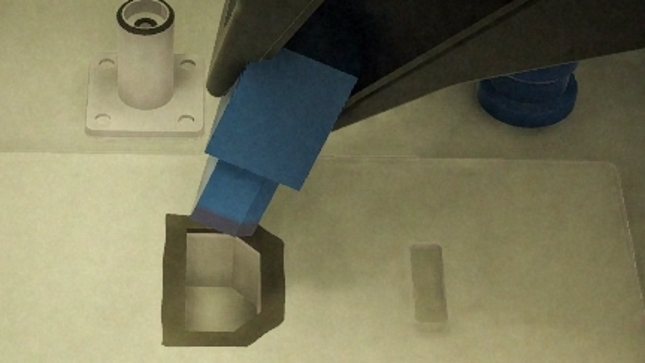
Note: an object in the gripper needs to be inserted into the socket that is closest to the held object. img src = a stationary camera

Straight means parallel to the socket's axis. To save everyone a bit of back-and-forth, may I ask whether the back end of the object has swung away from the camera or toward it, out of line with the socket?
Away

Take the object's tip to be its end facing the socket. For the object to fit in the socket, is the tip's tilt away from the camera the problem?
No

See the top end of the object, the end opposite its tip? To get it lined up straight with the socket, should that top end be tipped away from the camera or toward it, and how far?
Toward the camera, 14.4 degrees.

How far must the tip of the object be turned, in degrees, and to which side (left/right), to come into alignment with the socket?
20.6 degrees, right

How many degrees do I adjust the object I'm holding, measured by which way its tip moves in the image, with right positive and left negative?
20.6°
